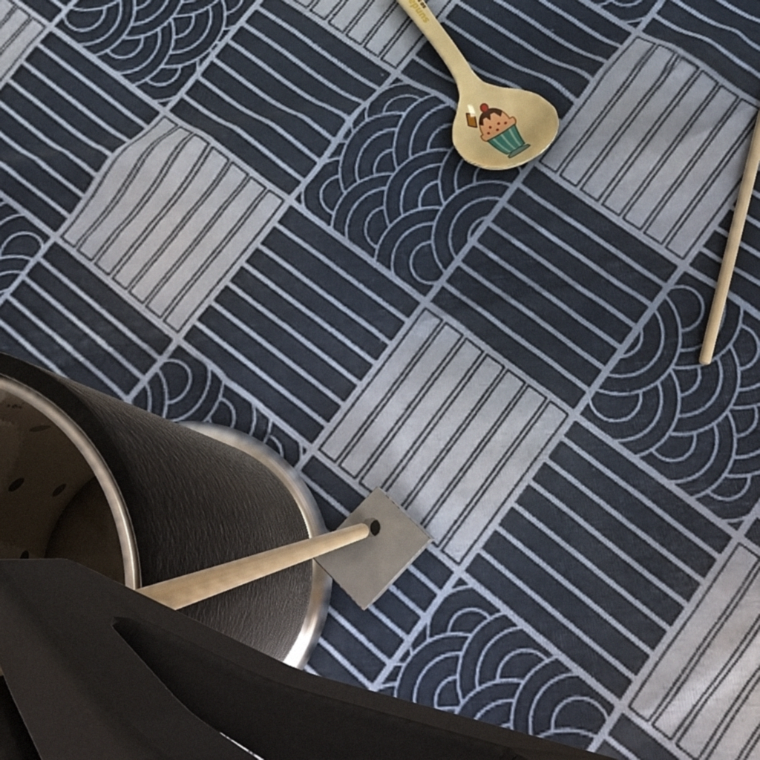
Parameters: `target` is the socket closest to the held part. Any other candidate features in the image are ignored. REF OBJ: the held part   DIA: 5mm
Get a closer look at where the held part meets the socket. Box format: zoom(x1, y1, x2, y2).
zoom(330, 480, 430, 580)
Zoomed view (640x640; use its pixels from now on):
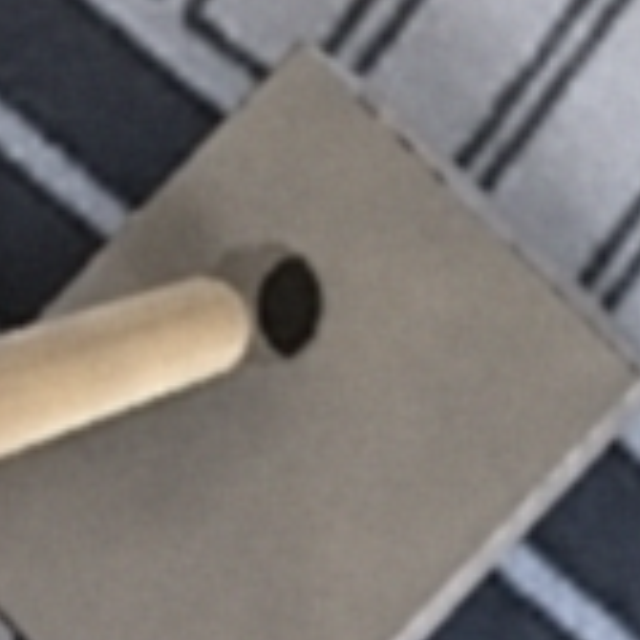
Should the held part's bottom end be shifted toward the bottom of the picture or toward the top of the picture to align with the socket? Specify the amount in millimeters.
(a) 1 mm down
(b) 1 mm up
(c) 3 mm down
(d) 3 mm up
b
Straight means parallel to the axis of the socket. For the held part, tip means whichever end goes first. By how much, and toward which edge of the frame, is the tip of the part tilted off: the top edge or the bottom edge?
4° toward the top edge
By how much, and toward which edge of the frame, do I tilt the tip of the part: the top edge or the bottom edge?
4° toward the bottom edge
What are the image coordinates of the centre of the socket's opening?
(261, 303)
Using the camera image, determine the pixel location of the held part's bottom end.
(205, 326)
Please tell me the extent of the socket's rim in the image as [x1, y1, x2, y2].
[200, 241, 322, 365]
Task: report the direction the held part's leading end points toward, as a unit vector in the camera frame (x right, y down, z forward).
[0.19, 0.12, 0.97]
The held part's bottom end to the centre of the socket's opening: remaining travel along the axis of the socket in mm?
Hard to tell when looking along the axis: roughly 0 to 26 mm. A side view would help.
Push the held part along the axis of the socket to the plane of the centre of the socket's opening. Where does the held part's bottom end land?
(213, 326)
